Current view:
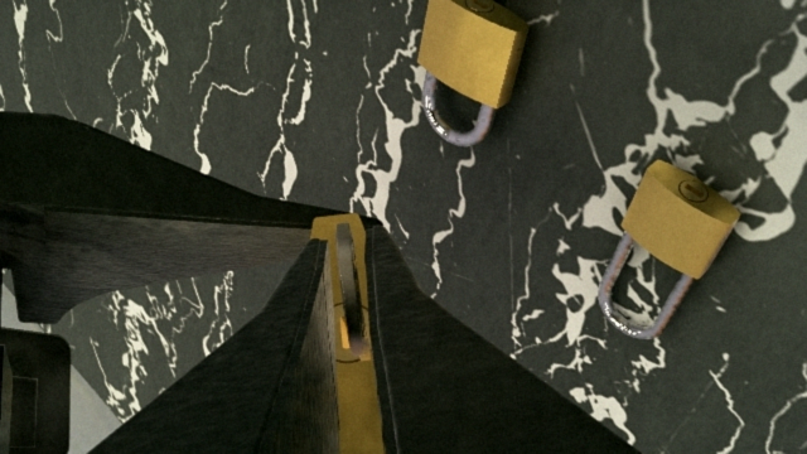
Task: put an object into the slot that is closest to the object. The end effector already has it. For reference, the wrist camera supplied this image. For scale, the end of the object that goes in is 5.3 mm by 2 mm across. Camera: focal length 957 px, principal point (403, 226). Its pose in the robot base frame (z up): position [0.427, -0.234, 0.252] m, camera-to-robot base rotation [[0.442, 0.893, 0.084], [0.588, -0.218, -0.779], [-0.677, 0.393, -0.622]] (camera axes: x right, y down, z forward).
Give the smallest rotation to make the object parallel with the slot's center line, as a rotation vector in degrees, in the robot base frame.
[2, 3, -4]
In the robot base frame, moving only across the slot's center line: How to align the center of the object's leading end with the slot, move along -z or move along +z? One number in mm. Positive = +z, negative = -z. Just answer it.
-1
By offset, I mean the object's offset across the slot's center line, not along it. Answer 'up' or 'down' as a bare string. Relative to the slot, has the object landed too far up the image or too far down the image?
down
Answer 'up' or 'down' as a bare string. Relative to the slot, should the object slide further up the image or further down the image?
up
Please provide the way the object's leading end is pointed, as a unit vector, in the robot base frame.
[0.44, -0.79, -0.43]
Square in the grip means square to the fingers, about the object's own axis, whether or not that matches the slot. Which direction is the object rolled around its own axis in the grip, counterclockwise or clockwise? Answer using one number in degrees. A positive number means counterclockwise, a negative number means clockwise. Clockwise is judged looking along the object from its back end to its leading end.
+5
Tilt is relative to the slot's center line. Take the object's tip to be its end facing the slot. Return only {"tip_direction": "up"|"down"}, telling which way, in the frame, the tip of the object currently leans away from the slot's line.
{"tip_direction": "down"}
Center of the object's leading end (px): (365, 352)
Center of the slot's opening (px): (347, 332)
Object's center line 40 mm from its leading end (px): (347, 274)
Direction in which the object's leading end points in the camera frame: [0.02, 0.39, 0.92]
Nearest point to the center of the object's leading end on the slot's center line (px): (342, 320)
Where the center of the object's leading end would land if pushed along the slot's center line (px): (368, 362)
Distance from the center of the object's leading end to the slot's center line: 7 mm
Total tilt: 5°
